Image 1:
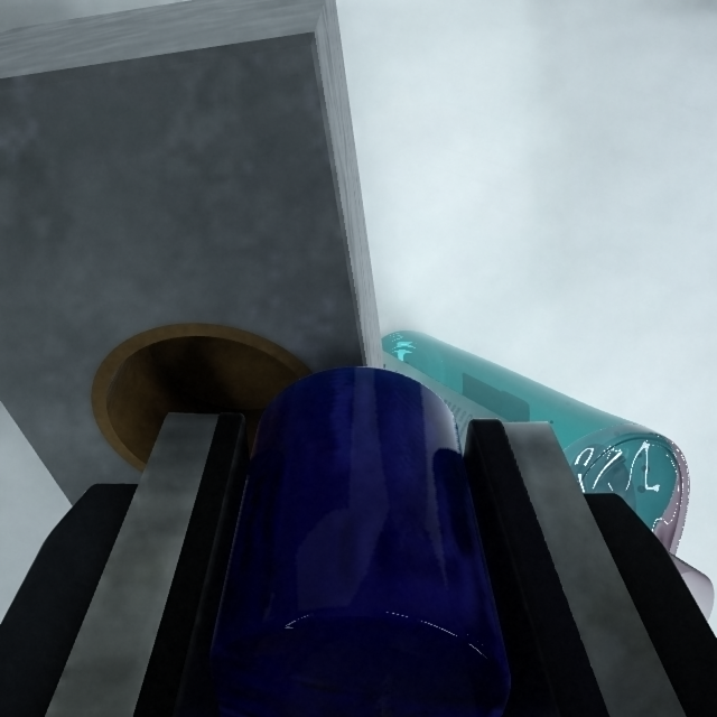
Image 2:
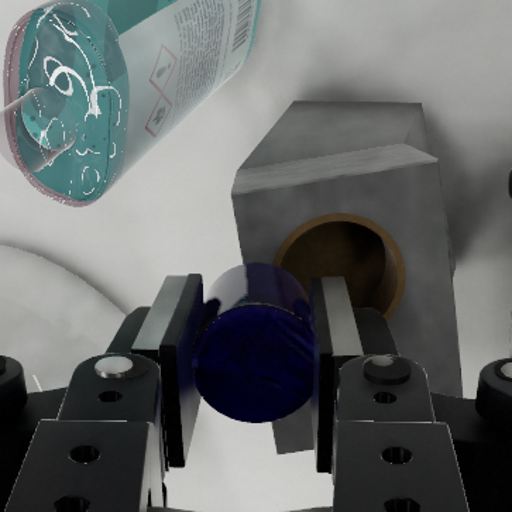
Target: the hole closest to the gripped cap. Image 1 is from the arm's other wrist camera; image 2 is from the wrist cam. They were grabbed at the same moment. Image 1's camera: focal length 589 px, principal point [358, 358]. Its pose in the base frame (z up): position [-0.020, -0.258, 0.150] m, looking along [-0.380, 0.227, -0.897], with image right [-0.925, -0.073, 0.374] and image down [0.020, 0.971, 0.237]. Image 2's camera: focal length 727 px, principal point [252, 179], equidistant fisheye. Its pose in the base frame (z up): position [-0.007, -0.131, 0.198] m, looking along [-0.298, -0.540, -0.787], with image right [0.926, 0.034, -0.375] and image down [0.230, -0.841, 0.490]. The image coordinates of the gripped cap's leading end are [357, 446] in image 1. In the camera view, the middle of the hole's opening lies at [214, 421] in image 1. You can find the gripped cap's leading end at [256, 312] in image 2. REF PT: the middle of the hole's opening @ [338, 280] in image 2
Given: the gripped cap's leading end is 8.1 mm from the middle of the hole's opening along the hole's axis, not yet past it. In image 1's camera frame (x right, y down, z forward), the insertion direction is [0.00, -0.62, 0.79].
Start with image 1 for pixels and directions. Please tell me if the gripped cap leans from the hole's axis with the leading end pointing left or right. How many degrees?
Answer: Right, 1°

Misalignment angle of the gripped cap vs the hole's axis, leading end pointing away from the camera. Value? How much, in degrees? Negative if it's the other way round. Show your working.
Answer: If it were straight, the gripped cap would be seen about 47° from end-on
It's seen about 44° from end-on
Its rear end leans 47 - 44 = 3° toward the camera, so its leading end points away from the camera
Answer: 3

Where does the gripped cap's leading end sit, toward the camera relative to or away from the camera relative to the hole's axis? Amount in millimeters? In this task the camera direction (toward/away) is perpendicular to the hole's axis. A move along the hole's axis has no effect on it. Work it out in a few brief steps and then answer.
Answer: Image 1: leading end at [357, 446], hole at [214, 421]
Image 2: leading end at [256, 312], hole at [338, 280]
Let g be the gap along the axis, d the offset away from image 1's camera, and s the offset to the right in image 1
s ≈ 16.9 mm
In image 1 it looks -1.0 mm out along the axis: 0.72 g + 0.69 d - 0.11 s = -1.0
In image 2 it looks 0.4 mm out along the axis: 0.29 g - 0.83 d - 0.48 s = 0.4
Solving: g = 8.3 mm, d = -7.4 mm
Answer: Toward, 7.4 mm
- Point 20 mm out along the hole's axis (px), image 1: [175, 563]
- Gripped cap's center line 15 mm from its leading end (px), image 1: [355, 564]
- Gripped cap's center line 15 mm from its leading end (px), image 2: [256, 341]
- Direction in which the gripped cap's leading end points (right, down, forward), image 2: [0.01, -0.18, 0.98]
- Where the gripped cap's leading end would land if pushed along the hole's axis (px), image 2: [256, 301]
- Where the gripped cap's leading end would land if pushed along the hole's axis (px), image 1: [358, 396]
